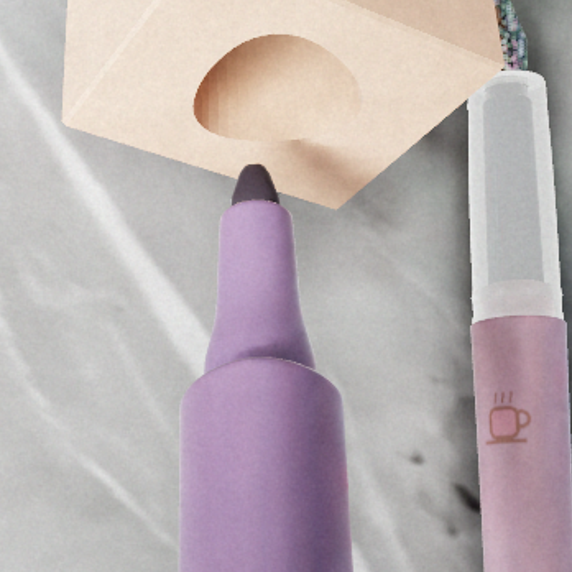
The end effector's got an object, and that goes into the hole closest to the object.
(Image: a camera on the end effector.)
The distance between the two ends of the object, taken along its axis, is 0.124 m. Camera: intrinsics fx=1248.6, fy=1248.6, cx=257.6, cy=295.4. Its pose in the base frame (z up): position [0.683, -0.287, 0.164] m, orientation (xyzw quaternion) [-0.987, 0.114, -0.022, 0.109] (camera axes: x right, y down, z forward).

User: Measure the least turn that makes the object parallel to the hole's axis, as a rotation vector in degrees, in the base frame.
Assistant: [0, 0, 1]

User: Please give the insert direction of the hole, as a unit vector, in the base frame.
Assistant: [0.19, 0.94, -0.28]

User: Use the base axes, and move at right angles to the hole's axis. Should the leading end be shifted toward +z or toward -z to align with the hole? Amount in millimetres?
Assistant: 3.6 mm +z

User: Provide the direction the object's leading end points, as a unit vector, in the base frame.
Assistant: [0.20, 0.94, -0.27]

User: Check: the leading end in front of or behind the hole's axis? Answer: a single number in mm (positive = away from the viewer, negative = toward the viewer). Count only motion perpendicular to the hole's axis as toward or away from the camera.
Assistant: 3.7

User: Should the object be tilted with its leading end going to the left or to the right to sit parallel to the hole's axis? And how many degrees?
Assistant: 1 deg left

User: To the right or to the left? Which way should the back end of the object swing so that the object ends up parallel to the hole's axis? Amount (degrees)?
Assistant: 1 deg right

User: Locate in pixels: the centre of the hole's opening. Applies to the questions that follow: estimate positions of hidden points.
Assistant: [277, 94]

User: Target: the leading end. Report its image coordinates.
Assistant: [255, 161]

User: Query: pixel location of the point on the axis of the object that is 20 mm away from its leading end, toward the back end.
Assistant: [259, 333]

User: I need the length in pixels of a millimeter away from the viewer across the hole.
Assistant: 6.0

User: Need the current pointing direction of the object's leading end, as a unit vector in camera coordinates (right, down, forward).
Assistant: [-0.02, -0.88, 0.48]

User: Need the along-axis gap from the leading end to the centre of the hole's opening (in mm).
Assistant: 5.7

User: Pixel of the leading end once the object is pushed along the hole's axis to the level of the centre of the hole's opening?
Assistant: [253, 117]

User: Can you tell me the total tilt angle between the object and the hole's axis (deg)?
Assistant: 1
